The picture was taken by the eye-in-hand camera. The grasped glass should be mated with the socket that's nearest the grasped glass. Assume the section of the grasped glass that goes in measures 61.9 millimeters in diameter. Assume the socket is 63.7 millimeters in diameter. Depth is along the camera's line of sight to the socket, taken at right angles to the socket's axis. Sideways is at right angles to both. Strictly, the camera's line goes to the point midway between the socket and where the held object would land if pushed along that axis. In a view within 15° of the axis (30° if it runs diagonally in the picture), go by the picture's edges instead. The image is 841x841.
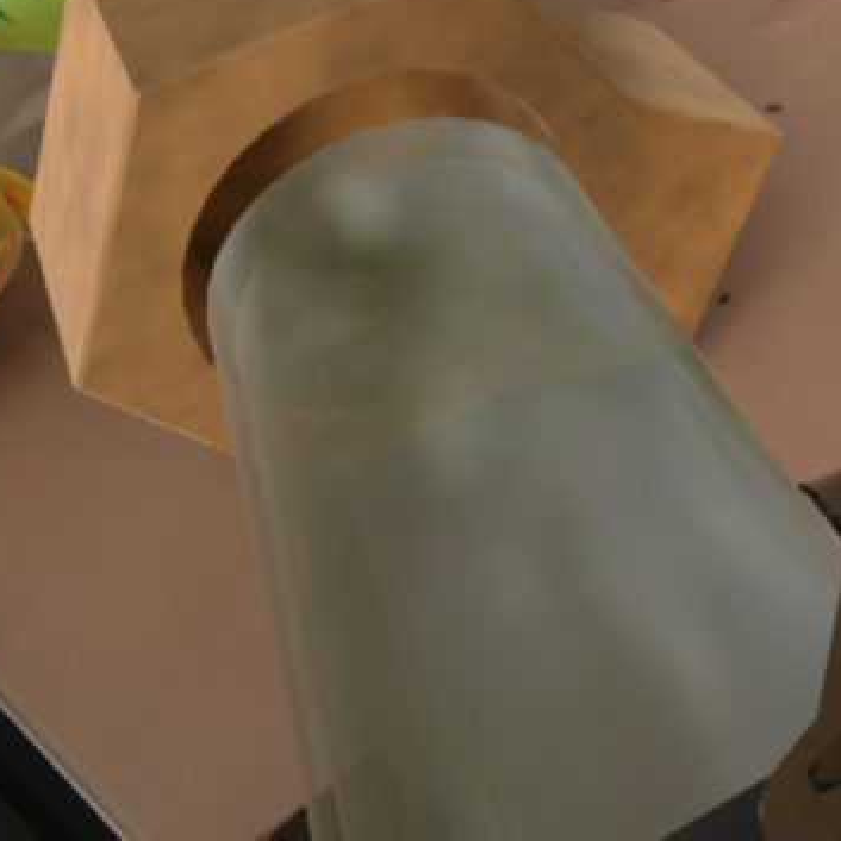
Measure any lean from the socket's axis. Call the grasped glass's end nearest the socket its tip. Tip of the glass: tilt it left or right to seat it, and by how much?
Left by 6°
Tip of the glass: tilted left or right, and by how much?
Right by 6°
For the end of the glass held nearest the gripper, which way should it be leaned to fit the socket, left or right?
right
